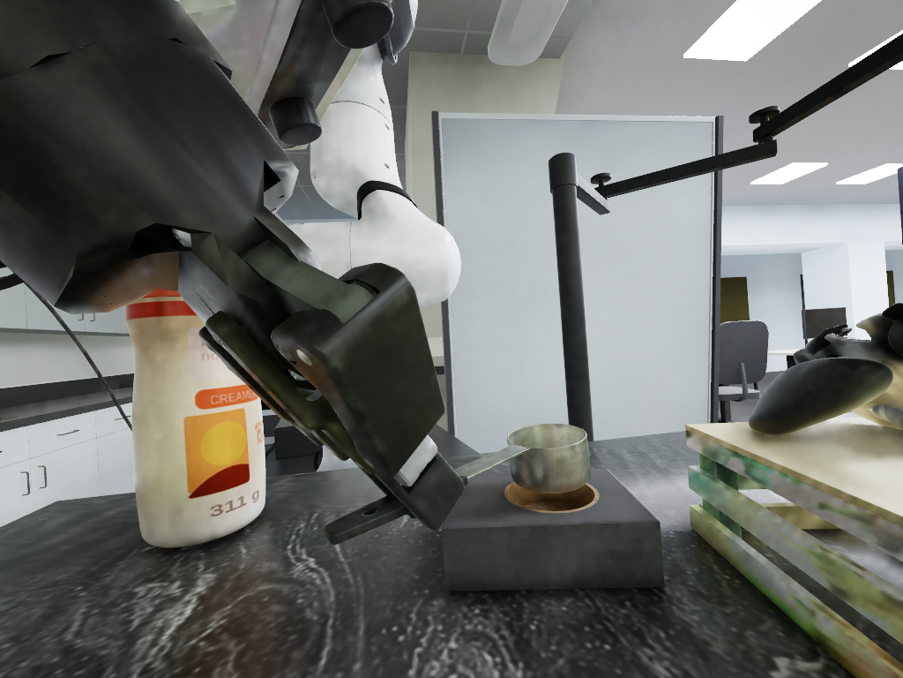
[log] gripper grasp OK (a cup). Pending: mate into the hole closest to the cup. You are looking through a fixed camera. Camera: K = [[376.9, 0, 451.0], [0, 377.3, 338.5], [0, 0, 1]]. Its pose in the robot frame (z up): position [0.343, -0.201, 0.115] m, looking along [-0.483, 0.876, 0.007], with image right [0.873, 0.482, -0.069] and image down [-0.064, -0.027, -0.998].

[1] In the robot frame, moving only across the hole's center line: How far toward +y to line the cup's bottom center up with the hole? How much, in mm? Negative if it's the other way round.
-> -1
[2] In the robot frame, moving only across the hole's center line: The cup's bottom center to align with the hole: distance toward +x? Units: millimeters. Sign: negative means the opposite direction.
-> -1
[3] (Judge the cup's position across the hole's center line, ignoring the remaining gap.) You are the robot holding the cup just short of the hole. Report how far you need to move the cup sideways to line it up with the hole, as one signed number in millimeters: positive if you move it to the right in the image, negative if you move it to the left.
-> -1 mm
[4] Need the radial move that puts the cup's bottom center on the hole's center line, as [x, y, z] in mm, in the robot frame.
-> [-0.7, -0.7, 0.0]
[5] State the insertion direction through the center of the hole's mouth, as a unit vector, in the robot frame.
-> [0.00, 0.00, -1.00]
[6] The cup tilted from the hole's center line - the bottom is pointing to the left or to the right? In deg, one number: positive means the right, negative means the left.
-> 2.2
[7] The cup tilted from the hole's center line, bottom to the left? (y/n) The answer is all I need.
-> no
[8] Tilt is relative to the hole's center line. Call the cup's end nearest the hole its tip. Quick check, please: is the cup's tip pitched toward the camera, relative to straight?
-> No
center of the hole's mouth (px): (550,492)
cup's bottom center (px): (550,477)
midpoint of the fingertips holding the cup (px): (436,500)
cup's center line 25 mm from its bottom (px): (545,432)
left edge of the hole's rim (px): (508,491)
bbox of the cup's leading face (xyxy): [513, 463, 590, 495]
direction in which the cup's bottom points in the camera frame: [0.12, 0.99, 0.05]
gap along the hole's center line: 8 mm
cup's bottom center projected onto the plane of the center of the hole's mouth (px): (551,491)
